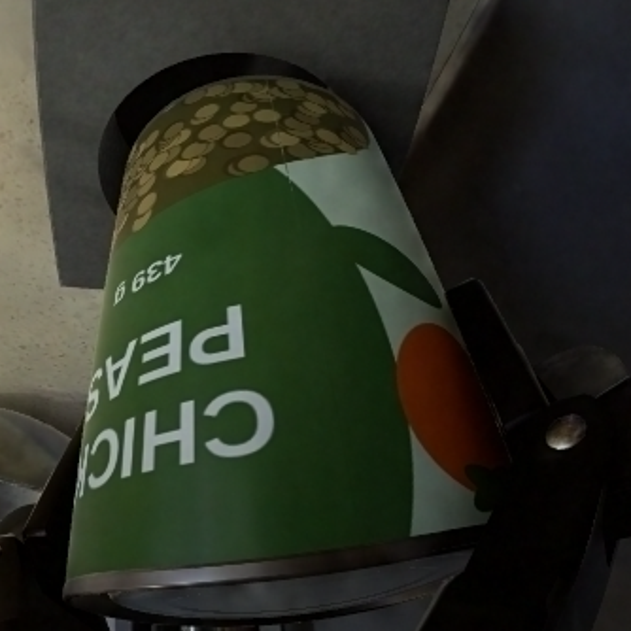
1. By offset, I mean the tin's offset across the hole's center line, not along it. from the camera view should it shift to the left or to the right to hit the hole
to the left
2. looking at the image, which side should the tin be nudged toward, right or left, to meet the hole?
left
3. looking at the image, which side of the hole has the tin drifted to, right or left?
right
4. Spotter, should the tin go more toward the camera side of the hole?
Yes
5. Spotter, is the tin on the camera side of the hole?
No
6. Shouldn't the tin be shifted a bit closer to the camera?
Yes
